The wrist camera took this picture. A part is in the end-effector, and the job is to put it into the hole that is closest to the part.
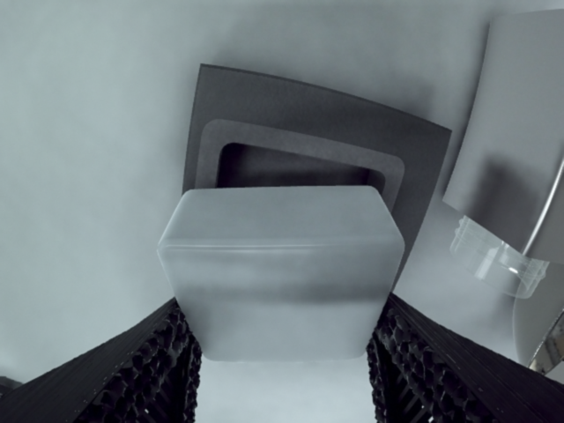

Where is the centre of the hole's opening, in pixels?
[292, 236]

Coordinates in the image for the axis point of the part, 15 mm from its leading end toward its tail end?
[282, 296]

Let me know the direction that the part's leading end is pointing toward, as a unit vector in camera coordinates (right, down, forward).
[-0.01, -0.56, 0.83]

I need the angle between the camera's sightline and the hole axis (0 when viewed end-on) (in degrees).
29

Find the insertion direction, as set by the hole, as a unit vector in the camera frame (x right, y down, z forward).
[-0.13, -0.38, 0.91]

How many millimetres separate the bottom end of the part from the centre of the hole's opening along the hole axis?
9 mm

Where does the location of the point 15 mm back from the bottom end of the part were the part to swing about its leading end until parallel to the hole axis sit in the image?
[288, 288]

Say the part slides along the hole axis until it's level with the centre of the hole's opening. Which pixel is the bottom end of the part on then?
[278, 249]

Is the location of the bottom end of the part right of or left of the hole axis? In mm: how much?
6 mm left

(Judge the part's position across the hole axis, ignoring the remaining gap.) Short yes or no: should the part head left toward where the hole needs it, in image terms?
No

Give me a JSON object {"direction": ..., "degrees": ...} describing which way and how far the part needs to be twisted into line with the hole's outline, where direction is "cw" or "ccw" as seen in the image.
{"direction": "cw", "degrees": 14}

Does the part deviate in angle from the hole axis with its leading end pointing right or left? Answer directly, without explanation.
right

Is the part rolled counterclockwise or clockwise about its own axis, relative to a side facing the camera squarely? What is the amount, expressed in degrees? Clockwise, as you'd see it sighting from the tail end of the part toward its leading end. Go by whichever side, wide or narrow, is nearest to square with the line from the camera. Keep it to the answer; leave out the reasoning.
1° counterclockwise

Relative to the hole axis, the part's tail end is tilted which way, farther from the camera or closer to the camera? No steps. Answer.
farther

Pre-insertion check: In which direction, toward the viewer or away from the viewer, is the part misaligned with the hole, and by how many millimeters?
Away from the viewer, 4 mm
